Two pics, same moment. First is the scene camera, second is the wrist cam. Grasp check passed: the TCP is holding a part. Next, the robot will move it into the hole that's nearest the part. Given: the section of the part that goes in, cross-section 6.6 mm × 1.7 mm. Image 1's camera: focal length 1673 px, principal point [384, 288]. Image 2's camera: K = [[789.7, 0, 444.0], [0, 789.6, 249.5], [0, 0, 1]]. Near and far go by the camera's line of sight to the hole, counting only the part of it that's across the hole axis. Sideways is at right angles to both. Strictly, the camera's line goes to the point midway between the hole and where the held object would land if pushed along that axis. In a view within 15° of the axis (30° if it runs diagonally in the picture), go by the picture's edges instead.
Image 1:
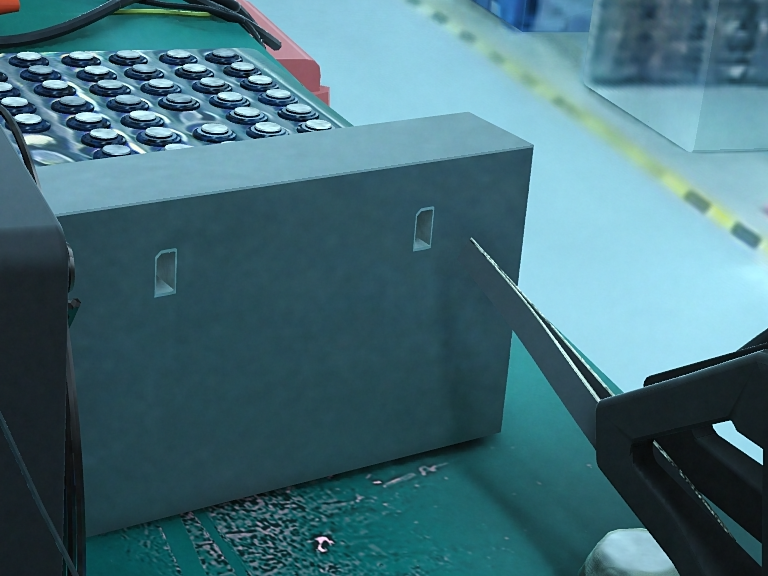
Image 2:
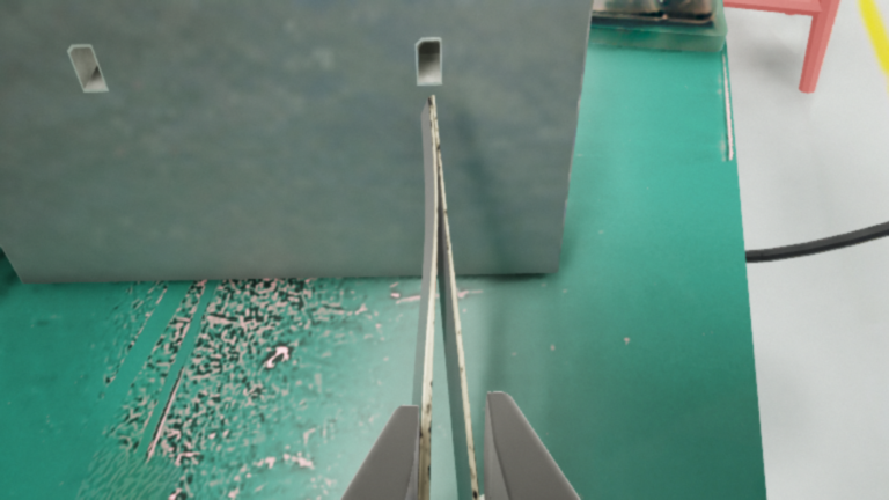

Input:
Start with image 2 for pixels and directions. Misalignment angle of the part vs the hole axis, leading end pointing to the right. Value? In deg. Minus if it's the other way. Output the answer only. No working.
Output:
-2
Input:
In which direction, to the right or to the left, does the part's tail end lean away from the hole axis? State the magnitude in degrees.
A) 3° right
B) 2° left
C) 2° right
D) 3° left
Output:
C
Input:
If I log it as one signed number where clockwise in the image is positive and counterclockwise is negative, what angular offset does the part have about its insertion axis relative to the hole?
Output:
15°
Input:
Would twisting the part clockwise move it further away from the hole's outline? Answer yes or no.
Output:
Yes
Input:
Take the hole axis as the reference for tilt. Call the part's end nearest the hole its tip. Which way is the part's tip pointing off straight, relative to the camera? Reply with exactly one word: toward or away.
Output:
toward
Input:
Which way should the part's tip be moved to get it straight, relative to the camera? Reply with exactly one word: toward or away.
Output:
away
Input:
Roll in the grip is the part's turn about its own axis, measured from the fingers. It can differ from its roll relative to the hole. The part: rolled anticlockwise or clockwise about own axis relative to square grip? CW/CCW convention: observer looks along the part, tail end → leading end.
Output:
Clockwise
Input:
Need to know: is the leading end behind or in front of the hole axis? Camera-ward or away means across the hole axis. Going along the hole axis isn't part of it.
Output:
In front
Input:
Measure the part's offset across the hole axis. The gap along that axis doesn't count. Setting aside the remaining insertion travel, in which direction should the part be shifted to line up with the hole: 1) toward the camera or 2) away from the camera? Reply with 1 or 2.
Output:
2
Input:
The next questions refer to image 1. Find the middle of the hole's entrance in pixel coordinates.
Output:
[423, 228]
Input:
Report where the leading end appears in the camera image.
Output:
[463, 247]
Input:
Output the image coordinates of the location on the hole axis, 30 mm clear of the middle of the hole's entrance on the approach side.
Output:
[498, 275]
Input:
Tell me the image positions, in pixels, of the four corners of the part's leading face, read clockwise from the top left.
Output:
[468, 237], [472, 237], [459, 257], [455, 257]
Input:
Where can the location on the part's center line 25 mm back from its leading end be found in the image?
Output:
[522, 322]
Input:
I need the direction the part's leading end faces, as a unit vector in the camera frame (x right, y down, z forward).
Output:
[-0.49, -0.68, 0.55]
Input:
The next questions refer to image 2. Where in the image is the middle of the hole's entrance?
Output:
[428, 62]
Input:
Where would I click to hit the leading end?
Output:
[427, 104]
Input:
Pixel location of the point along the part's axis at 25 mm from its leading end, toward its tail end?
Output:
[431, 229]
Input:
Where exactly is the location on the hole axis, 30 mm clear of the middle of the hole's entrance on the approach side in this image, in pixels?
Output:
[429, 157]
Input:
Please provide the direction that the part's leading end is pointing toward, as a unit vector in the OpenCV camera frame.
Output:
[-0.04, -0.92, 0.40]
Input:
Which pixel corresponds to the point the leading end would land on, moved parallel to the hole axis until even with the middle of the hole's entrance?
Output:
[427, 54]
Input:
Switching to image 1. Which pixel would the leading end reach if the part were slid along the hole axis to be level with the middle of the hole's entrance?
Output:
[423, 222]
